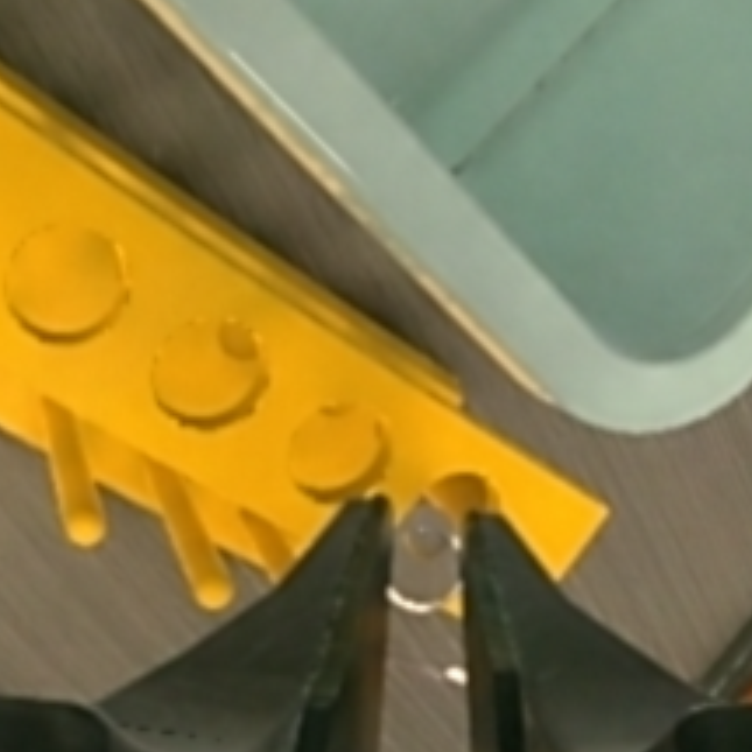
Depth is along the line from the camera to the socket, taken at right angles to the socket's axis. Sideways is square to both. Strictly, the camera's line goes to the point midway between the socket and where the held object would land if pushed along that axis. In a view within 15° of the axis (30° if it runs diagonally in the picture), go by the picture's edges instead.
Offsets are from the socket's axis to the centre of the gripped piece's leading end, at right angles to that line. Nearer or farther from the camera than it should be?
nearer
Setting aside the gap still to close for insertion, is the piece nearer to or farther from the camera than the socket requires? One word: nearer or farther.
nearer
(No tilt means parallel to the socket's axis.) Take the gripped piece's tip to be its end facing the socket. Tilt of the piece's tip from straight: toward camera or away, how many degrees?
Away, 34.6°
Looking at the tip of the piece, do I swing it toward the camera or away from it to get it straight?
Toward
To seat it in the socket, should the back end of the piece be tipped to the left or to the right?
right
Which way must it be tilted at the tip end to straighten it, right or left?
left
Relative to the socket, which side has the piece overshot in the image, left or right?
Left
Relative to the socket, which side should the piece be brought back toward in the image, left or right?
Right
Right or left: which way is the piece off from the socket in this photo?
It's off to the left.
